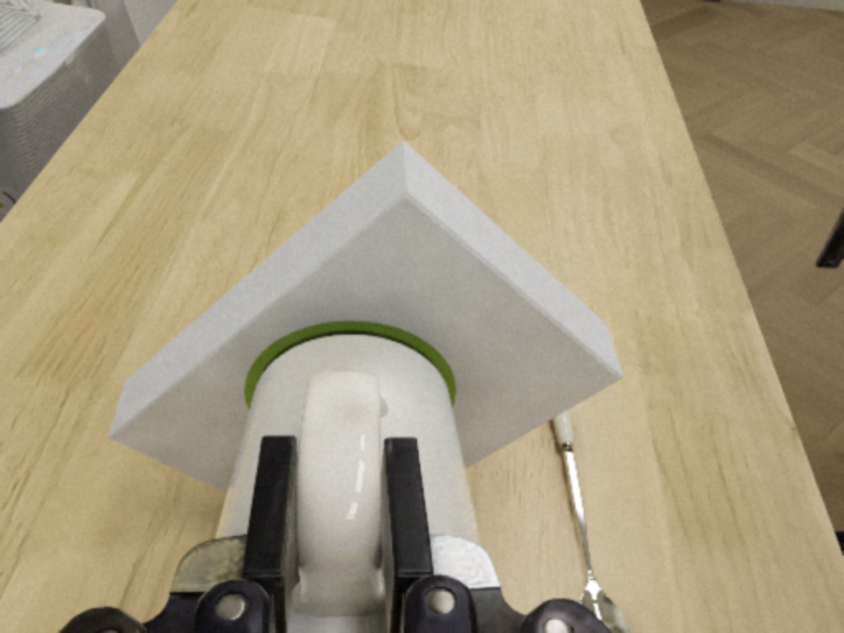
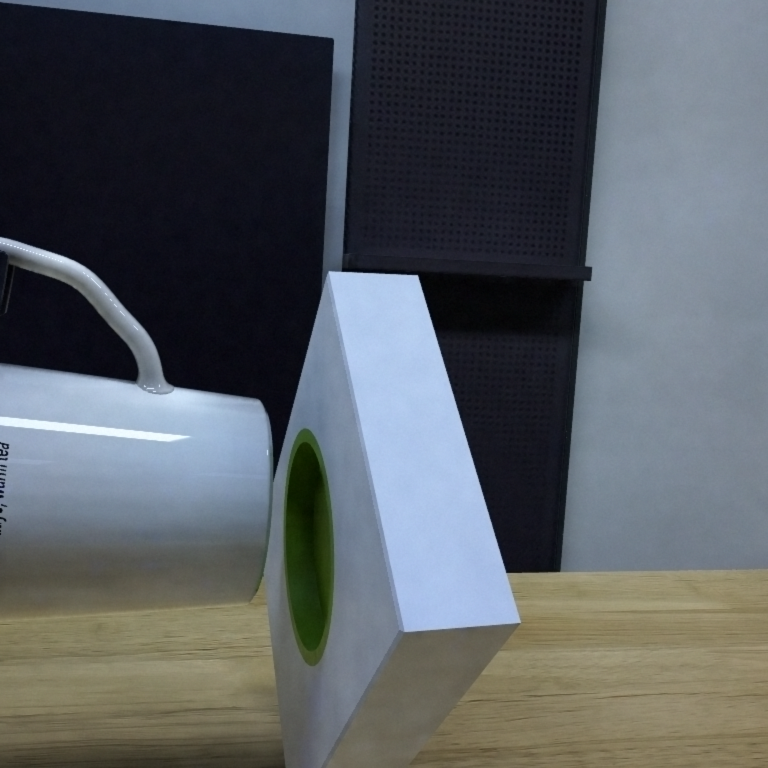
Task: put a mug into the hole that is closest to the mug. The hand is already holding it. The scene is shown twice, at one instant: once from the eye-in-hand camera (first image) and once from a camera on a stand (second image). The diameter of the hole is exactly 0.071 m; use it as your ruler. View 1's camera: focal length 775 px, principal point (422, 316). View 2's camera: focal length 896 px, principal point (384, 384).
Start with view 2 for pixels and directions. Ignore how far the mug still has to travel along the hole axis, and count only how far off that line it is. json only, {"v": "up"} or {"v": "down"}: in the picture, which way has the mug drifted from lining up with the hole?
{"v": "up"}

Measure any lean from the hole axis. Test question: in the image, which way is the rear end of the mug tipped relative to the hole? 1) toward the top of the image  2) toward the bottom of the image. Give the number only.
1

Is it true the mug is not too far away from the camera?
Yes

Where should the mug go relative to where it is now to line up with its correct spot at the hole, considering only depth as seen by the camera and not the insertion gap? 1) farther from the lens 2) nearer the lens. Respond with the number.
1

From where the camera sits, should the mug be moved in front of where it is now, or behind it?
behind
